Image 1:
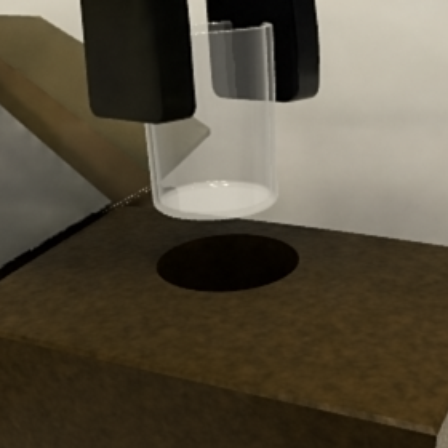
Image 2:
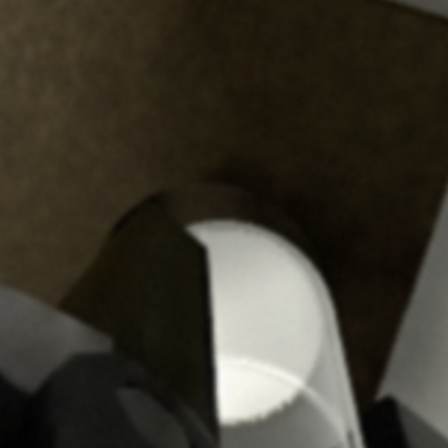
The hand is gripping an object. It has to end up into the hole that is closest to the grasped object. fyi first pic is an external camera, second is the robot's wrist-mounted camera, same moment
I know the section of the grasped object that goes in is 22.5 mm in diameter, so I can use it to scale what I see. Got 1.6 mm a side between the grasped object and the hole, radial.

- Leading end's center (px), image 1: [215, 202]
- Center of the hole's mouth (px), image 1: [227, 260]
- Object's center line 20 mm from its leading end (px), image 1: [208, 91]
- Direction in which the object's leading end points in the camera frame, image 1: [0.09, 0.89, 0.45]
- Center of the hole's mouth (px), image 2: [208, 300]
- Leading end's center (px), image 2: [224, 324]
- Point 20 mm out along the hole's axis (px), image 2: [193, 386]
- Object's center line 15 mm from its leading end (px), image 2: [223, 397]
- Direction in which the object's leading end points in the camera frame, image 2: [0.06, -0.10, 0.99]
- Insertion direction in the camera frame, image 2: [0.11, -0.09, 0.99]
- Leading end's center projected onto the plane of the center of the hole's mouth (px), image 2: [229, 284]
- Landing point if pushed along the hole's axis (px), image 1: [220, 255]

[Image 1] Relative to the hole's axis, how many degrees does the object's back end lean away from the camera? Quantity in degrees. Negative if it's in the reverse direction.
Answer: 3

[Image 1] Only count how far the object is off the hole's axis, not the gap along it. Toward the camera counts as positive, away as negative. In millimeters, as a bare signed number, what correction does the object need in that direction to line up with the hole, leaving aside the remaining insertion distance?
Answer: 2.6

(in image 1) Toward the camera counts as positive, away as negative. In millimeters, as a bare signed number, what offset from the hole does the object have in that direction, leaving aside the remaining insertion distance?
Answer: -2.6

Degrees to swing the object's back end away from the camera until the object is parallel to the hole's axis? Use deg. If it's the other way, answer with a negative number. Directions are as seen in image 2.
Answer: 0
